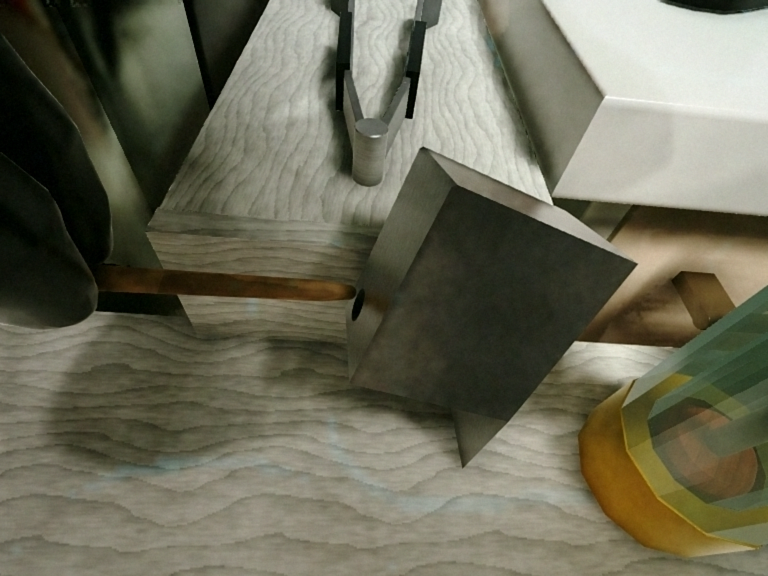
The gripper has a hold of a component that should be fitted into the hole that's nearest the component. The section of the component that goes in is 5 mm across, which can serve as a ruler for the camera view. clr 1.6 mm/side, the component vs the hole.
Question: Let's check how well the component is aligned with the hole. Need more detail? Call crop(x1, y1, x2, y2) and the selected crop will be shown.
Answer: crop(270, 220, 420, 370)
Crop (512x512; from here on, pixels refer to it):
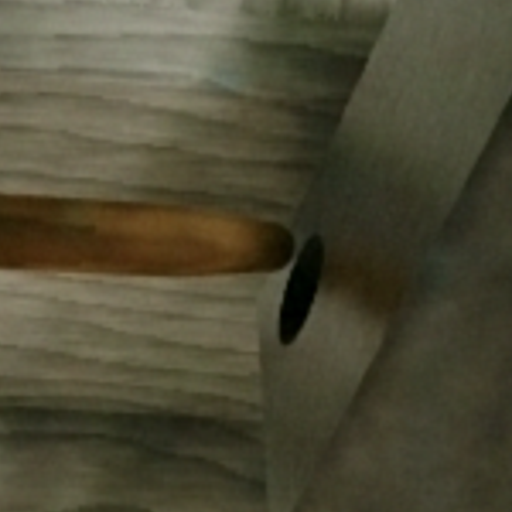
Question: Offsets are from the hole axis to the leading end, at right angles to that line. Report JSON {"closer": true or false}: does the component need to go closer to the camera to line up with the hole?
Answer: {"closer": true}
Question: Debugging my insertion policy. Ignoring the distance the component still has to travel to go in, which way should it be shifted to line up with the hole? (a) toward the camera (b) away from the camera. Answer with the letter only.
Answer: a
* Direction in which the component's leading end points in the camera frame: [0.92, 0.06, 0.39]
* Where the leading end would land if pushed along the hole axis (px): (304,251)
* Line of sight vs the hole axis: 75.2°
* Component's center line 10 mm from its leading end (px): (154,240)
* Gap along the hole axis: 0.8 mm
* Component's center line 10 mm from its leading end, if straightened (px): (158,205)
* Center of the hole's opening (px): (300,288)
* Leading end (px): (293,248)
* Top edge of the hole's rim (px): (318,232)
